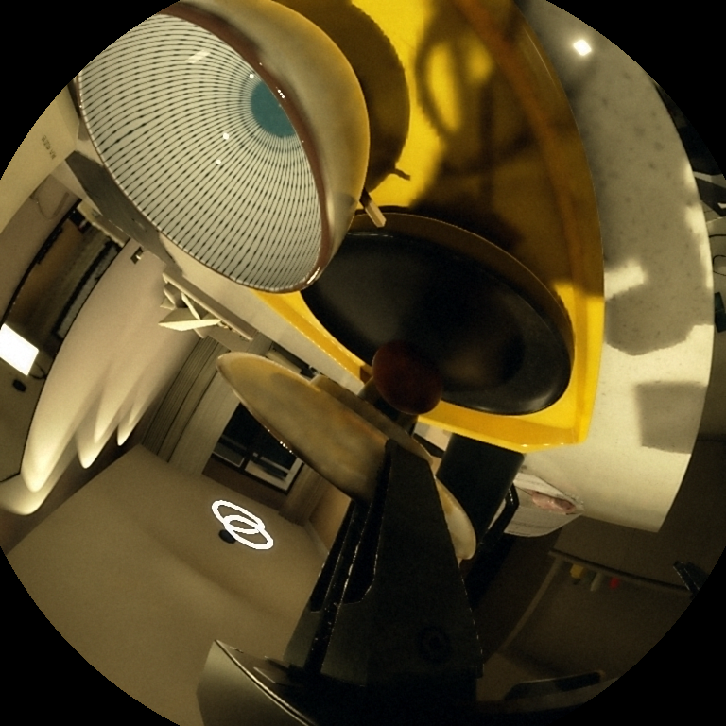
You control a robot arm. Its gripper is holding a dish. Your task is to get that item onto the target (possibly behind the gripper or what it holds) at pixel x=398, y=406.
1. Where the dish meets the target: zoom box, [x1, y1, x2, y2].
[290, 350, 480, 540]
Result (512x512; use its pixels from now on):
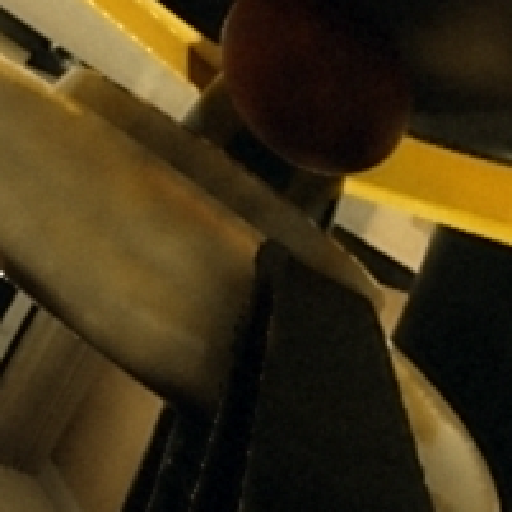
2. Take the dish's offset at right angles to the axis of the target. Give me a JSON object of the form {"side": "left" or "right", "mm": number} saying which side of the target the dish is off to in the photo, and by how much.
{"side": "left", "mm": 9}
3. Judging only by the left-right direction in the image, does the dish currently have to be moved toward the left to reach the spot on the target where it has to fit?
No
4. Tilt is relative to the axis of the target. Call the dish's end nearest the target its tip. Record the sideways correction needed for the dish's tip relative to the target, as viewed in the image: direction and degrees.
Left, 10°
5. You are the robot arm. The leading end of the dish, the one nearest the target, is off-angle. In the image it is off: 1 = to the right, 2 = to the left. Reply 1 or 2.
1
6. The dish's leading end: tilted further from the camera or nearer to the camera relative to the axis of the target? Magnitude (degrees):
0°
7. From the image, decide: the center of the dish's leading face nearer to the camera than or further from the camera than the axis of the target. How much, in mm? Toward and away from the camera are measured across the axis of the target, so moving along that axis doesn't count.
Unclear from this view: probably between 25 mm nearer and 11 mm nearer. A closer look or another angle would help.
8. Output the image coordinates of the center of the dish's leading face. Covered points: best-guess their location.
[228, 191]
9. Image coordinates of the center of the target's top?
[290, 154]
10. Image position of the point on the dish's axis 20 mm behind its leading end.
[173, 261]
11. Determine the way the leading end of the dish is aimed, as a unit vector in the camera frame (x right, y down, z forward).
[0.61, -0.75, 0.25]
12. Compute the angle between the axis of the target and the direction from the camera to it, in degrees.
79
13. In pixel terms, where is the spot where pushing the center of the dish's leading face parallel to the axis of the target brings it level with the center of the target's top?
[263, 125]
